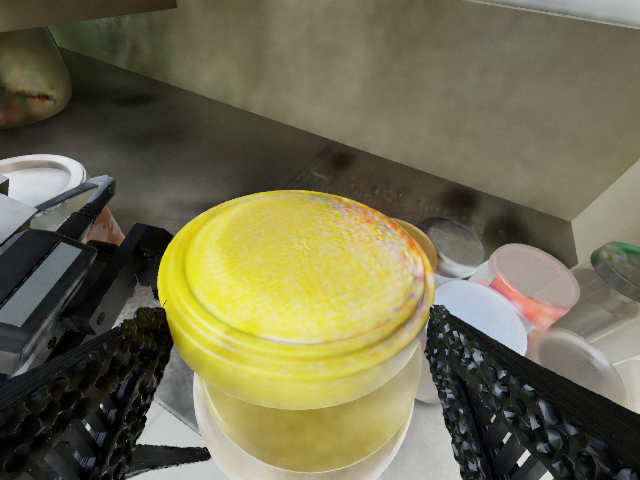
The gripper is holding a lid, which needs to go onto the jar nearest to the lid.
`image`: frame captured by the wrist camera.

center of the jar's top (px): (310, 324)
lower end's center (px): (301, 278)
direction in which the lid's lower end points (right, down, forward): [-0.09, 0.80, 0.59]
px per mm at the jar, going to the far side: 1.9
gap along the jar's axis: 14.3 mm
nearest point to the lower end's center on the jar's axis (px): (312, 311)
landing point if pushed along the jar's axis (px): (300, 293)
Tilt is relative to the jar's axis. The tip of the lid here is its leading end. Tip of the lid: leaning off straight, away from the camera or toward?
Toward
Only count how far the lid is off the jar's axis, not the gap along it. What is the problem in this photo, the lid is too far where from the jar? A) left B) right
A
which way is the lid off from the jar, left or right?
left
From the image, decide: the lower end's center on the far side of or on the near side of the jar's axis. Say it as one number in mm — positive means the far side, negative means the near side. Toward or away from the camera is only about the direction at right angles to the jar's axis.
+16.8
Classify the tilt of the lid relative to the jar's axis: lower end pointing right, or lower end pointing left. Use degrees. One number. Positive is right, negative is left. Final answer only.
0
